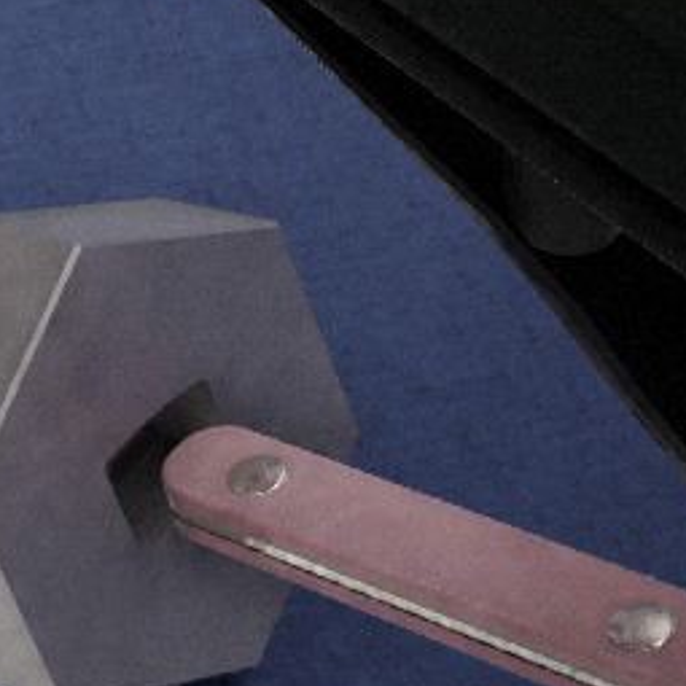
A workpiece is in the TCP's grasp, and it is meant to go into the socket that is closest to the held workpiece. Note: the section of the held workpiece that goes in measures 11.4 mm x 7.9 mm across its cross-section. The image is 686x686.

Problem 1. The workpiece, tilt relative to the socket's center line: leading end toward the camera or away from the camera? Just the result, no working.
toward
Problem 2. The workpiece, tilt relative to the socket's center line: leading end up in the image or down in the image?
up
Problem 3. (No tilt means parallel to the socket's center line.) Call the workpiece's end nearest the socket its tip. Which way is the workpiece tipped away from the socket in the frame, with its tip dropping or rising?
rising
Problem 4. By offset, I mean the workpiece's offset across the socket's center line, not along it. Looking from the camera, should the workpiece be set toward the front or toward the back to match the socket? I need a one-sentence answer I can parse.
It should be set toward the front.
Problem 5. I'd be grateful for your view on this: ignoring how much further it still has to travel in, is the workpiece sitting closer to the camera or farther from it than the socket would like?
farther
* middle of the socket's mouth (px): [173, 464]
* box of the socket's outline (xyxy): [101, 371, 242, 557]
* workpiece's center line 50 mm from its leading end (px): [576, 623]
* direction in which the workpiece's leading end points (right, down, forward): [-0.66, -0.23, 0.72]
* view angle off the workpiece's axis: 51°
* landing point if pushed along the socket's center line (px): [176, 468]
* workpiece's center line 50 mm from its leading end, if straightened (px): [555, 580]
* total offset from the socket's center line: 1 mm
